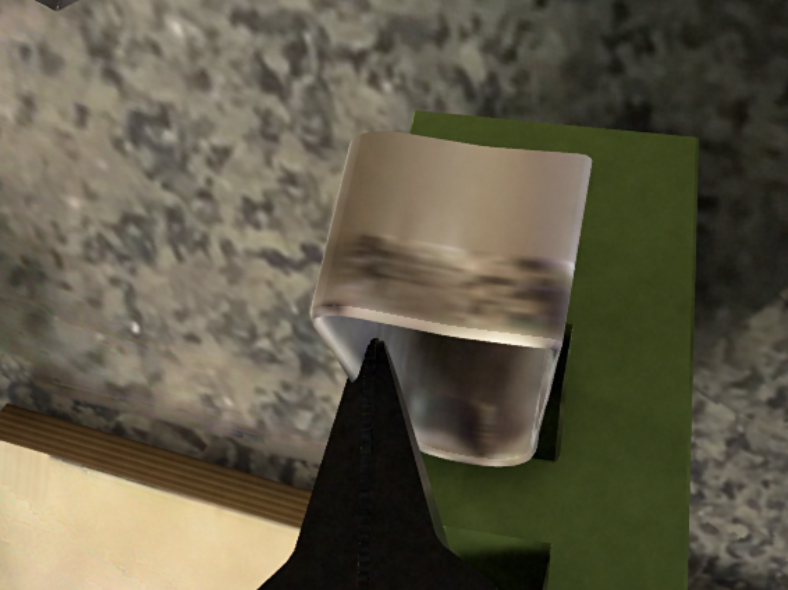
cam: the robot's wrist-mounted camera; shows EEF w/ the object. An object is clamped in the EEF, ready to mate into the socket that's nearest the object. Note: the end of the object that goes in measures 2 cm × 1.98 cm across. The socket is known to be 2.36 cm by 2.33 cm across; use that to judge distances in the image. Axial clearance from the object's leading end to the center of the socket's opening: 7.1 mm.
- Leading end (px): (475, 393)
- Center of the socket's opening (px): (483, 379)
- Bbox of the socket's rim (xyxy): [389, 304, 572, 462]
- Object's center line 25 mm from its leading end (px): (463, 335)
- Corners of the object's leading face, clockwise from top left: (454, 321), (521, 331), (497, 469), (428, 456)
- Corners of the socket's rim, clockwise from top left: (415, 304), (572, 324), (559, 462), (389, 436)
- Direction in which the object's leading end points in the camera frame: [0.19, 0.38, 0.91]
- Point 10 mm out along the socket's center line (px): (486, 340)
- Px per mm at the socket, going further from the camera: 5.9
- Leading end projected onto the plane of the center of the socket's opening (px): (473, 419)

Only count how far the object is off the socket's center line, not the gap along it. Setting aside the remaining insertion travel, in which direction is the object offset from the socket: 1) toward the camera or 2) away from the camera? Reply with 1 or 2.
1

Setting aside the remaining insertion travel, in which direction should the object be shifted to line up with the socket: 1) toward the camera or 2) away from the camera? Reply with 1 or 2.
2

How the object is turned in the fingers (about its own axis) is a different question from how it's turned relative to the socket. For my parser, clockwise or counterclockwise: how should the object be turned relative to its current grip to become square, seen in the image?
counterclockwise

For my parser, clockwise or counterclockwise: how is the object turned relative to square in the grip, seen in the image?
clockwise

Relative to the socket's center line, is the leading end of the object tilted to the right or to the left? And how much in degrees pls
4° right

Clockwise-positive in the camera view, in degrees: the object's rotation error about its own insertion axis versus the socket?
3°

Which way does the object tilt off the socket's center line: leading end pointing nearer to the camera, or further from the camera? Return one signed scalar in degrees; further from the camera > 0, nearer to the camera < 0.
16

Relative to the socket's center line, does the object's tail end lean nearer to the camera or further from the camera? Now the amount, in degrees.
16° nearer
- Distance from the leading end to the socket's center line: 7.0 mm
